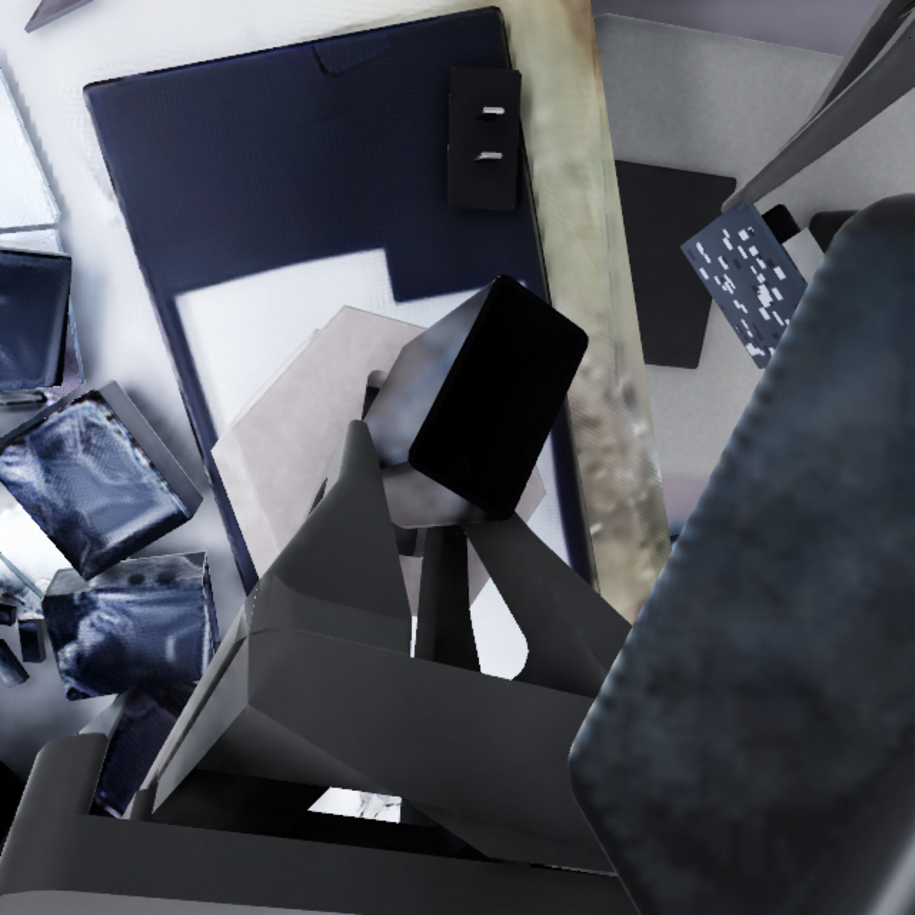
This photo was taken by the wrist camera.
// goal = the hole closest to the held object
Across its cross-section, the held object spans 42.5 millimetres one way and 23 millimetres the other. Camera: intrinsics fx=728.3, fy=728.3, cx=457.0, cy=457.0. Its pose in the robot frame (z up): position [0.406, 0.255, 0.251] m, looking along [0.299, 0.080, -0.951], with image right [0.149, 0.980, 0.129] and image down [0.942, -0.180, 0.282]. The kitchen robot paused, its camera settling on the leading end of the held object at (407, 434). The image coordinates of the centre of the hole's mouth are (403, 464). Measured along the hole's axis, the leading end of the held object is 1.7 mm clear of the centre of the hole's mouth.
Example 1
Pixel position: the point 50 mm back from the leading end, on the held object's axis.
(502, 395)

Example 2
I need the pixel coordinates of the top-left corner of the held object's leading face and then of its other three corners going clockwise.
(405, 339), (478, 388), (408, 532), (326, 486)

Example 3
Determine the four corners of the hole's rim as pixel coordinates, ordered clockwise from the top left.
(369, 367), (459, 390), (437, 560), (341, 546)

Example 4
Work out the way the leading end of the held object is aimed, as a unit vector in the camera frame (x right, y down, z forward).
[-0.42, 0.12, 0.90]

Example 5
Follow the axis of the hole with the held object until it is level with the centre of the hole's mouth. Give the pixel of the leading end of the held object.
(404, 435)

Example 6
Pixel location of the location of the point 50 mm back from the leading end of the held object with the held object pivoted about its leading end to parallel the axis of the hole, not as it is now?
(502, 396)

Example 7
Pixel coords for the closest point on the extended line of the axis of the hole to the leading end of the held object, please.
(406, 463)

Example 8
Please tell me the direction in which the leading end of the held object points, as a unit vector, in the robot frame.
[0.32, -0.36, -0.88]

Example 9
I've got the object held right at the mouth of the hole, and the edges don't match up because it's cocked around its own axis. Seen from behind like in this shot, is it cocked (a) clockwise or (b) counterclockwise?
a

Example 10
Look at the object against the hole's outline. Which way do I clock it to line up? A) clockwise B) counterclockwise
B

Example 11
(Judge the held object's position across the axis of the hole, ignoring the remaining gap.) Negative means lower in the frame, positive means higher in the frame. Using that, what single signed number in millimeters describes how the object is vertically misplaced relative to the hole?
+7 mm

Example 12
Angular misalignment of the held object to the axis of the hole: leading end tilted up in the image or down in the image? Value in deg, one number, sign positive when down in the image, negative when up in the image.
+0.2

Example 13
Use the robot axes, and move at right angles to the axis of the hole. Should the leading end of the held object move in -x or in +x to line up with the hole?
+x

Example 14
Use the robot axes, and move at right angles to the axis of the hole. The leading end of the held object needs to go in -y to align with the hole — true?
yes

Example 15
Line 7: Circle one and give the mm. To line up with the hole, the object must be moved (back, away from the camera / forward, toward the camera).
Forward, toward the camera, 3 mm

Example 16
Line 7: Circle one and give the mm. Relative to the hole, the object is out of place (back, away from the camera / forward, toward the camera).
Back, away from the camera, 3 mm

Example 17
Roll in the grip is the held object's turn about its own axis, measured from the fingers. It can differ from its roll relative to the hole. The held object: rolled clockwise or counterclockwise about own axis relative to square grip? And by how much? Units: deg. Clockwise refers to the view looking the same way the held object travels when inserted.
clockwise, 12.3°

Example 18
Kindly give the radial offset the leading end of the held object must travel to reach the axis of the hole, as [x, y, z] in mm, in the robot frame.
[6.5, -1.5, 3.0]
